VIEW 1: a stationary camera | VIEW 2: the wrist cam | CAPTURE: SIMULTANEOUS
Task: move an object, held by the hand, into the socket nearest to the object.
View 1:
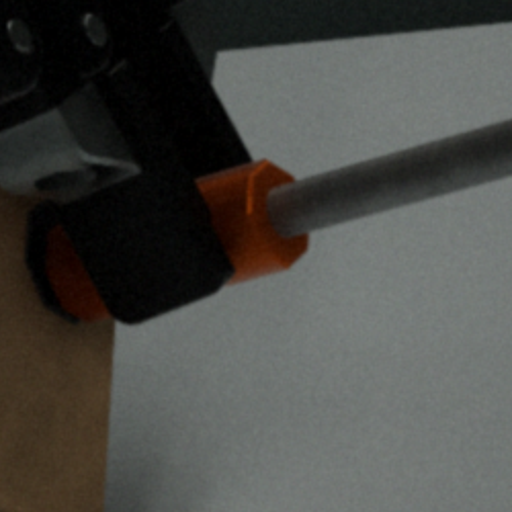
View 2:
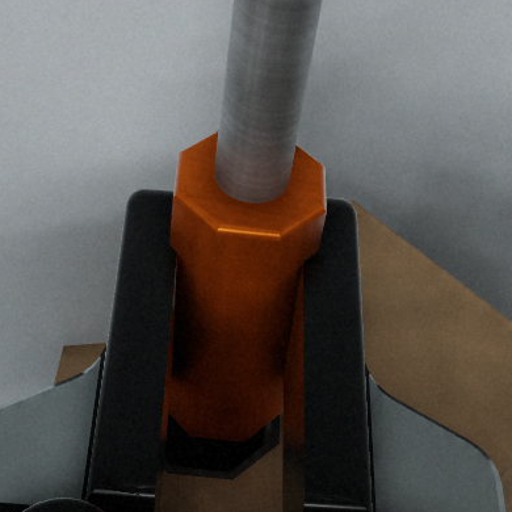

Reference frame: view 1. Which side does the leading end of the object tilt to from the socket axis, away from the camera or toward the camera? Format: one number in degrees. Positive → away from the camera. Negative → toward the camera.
0.9
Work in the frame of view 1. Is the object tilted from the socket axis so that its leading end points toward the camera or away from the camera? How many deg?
Away, 0.9 degrees
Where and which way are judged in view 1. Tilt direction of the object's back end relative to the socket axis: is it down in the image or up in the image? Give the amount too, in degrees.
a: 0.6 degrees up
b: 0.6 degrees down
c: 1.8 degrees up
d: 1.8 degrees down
c
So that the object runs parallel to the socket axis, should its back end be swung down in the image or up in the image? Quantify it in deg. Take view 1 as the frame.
Down, 1.8 degrees
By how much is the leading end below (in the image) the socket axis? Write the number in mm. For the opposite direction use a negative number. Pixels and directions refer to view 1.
2.2
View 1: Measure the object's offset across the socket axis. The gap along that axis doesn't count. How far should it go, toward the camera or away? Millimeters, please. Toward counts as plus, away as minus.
-1.1 mm
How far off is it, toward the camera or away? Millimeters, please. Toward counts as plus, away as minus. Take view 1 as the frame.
+1.1 mm
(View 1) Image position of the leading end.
x=73, y=271
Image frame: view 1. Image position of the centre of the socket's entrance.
x=63, y=259
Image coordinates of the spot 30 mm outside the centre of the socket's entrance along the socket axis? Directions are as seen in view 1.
x=220, y=221
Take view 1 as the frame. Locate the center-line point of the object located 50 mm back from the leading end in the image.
x=336, y=197
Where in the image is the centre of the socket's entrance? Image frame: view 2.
x=205, y=409
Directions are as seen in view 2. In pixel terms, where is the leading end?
x=220, y=388
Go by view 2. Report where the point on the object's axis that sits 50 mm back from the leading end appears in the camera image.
x=262, y=104
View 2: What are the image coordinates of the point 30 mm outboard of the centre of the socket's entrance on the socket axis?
x=223, y=254
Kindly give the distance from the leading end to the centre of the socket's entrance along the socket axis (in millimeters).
2.2 mm
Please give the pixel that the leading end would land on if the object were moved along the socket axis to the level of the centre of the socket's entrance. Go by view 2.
x=218, y=398
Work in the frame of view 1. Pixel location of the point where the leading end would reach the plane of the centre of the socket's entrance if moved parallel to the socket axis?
x=62, y=273
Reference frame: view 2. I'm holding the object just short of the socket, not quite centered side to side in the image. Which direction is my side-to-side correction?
Leftward.
